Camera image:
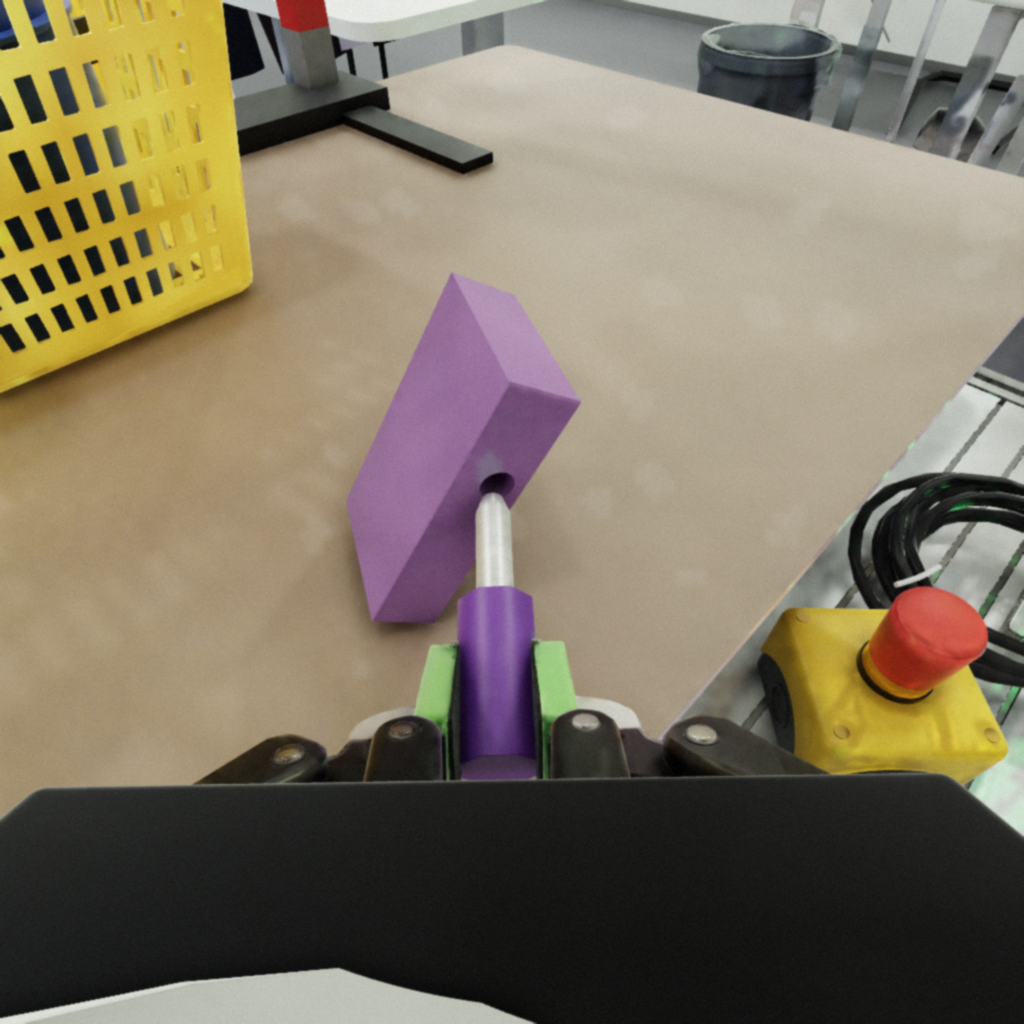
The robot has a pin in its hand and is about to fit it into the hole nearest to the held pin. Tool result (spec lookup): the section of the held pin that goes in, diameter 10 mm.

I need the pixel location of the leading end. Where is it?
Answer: (492, 498)
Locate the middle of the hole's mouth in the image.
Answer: (497, 486)
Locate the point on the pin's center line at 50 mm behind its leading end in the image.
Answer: (496, 653)
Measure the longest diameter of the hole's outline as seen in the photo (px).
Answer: 37 px
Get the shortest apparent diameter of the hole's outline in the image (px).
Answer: 25 px
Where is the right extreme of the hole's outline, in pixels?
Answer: (514, 479)
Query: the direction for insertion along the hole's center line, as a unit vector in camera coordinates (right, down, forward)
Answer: [-0.31, -0.71, 0.63]
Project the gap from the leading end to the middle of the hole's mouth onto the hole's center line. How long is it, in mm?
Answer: 3.0 mm
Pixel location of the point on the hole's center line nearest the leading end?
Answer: (500, 493)
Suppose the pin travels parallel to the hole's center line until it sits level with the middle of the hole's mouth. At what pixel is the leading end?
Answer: (489, 491)
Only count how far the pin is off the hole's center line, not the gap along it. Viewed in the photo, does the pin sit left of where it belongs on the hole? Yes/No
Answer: Yes
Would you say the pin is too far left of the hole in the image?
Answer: Yes
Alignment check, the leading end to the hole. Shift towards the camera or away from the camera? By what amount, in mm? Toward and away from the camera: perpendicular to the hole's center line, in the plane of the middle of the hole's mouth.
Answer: Towards, 1.0 mm
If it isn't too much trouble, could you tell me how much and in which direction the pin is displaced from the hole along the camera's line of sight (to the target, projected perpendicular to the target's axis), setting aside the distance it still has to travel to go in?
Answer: 1.0 mm away from the camera
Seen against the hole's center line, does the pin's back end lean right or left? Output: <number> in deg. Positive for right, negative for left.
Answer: -16
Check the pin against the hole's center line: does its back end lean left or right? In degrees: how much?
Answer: Left, 16°
